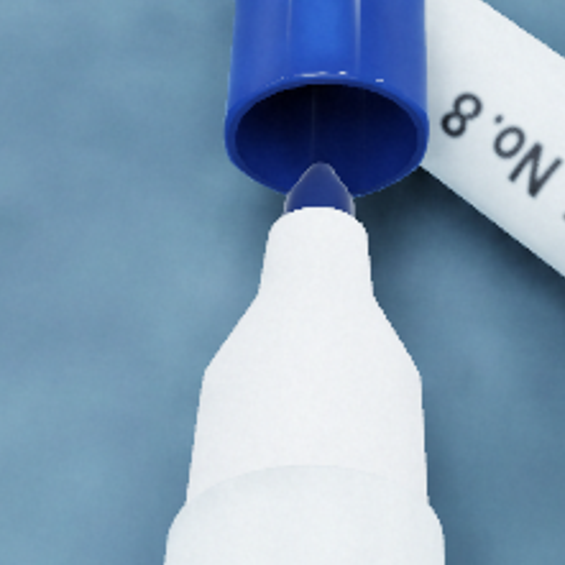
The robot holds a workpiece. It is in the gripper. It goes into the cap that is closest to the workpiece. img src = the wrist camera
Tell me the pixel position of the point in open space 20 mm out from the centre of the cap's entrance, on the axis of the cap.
(320, 410)

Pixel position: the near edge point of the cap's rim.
(328, 83)

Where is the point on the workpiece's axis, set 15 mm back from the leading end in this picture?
(313, 360)

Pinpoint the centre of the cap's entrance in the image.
(326, 141)

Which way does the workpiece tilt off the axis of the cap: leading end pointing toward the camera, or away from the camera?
Away

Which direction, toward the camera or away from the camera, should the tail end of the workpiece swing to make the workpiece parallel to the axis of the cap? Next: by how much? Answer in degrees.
Away, 7°

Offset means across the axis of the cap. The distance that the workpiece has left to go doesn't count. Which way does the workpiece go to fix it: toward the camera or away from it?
Away from the camera, 2 mm.

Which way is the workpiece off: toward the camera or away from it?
Toward the camera, 2 mm.

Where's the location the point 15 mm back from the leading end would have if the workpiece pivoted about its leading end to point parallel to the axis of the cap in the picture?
(314, 377)

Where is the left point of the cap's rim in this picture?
(234, 140)

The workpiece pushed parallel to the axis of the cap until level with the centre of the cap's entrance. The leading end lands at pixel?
(321, 124)

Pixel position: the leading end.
(320, 170)
